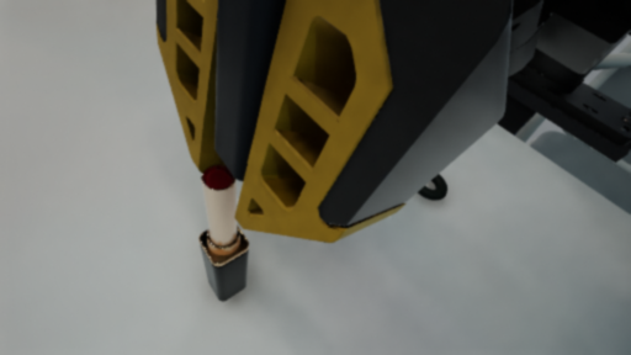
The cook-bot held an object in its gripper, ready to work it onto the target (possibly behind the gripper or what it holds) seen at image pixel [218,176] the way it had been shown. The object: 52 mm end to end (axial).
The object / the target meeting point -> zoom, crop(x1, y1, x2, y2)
crop(120, 0, 310, 190)
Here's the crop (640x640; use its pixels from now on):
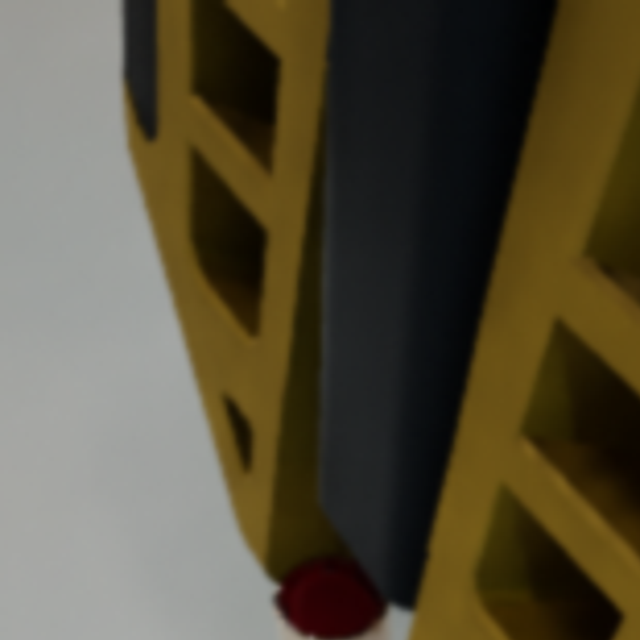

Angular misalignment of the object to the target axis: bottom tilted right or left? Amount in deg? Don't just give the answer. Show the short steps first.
Bottom at (440, 520)
30 mm back along its center line: (496, 146)
If it were straight, that would be at (457, 146)
The difference has a component of 40.4 px right
At about 18.65 px/mm, that's 40.4 / 18.65 = 2.2 mm
Its top leans asin(2.2 / 30) = 4° that way, so its bottom points left
=> Left, 4°

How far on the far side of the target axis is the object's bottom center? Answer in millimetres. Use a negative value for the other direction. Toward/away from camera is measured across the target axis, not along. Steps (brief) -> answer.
Bottom at (440, 520), target at (332, 596)
Gap along the axis ≈ 8.6 mm
Pushed straight on, it lands at (436, 589)
Its miss has a component of 4.5 px away from the camera
Scale that way ≈ 9.63 px/mm
Offset = 4.5 / 9.63 = 0.5 mm
=> 0.5

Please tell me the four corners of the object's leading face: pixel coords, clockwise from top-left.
(304, 483), (472, 434), (571, 557), (401, 623)

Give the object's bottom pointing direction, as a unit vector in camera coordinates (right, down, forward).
[-0.26, 0.62, 0.74]

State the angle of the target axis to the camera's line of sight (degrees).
38°

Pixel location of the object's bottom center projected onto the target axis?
(327, 525)
